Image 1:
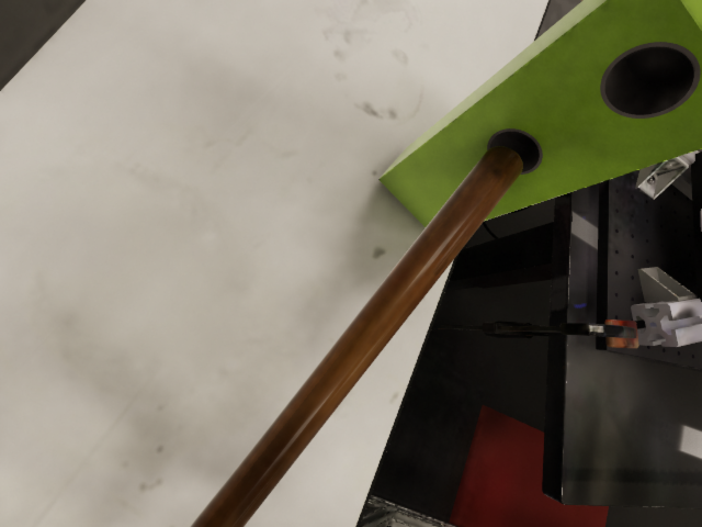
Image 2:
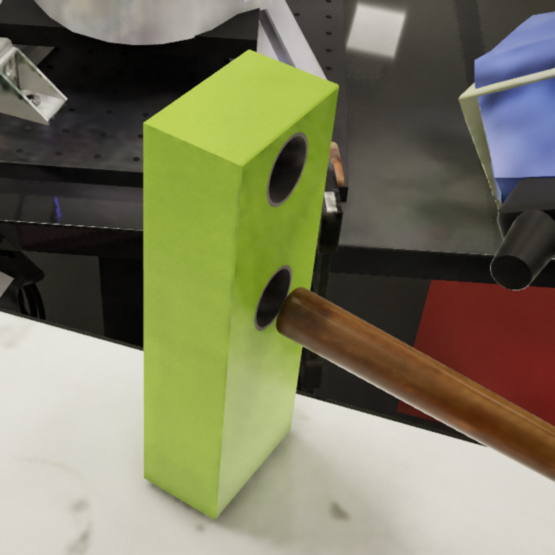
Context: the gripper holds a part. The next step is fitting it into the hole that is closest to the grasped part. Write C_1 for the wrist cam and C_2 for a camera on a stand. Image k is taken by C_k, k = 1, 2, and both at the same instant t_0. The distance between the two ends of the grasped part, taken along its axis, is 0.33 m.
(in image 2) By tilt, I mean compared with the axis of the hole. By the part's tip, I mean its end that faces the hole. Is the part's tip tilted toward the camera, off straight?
Yes.
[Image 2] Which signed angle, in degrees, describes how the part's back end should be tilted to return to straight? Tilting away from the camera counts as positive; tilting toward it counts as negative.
-2°
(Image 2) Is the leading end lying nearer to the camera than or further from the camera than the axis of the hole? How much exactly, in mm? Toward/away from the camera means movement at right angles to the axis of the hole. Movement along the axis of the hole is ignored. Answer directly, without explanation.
0.3 mm nearer
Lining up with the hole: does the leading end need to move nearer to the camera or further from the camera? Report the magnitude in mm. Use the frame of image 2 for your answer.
0.3 mm further
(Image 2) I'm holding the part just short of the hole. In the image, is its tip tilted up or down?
Up
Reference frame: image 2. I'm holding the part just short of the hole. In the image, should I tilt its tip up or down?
Down
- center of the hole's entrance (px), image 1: x=513, y=152
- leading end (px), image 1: x=505, y=159
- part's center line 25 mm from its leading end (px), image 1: x=471, y=202
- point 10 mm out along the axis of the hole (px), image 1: x=502, y=168
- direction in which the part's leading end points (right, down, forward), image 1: [0.63, -0.73, 0.27]
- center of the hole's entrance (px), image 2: x=273, y=298
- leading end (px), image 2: x=285, y=307
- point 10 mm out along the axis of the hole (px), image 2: x=300, y=311
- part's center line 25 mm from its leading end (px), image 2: x=353, y=345
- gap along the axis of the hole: 5.1 mm
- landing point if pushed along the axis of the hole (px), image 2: x=272, y=300
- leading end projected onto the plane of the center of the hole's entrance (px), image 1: x=511, y=151
